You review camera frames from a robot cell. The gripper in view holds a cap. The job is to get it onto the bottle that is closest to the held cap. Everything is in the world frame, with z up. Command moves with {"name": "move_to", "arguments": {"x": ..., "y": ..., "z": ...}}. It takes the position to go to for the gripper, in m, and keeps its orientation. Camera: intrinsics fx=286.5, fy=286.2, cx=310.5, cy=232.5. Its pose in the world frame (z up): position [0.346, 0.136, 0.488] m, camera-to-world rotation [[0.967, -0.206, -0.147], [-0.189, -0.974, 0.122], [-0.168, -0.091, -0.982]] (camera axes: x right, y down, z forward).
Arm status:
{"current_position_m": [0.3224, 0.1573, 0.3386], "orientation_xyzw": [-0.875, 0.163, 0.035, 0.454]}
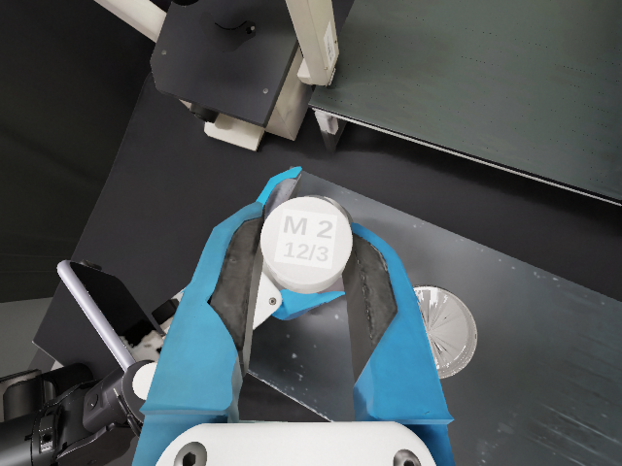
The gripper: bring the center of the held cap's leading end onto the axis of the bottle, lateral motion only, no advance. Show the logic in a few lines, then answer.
Now at [0.3224, 0.1573, 0.3386]
Move by [0.0014, 0.0208, 0.0000]
x: 0.3224 + 0.0014 = 0.3238
y: 0.1573 + 0.0208 = 0.1781
z: 0.3386 + 0.0000 = 0.3386
Answer: {"name": "move_to", "arguments": {"x": 0.3238, "y": 0.1781, "z": 0.3386}}

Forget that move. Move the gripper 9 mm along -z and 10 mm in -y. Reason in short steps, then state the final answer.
Now at [0.3224, 0.1573, 0.3386]
Move by [0.0000, -0.0100, -0.0090]
x: 0.3224 + 0.0000 = 0.3224
y: 0.1573 - 0.0100 = 0.1473
z: 0.3386 - 0.0090 = 0.3296
Answer: {"name": "move_to", "arguments": {"x": 0.3224, "y": 0.1473, "z": 0.3296}}
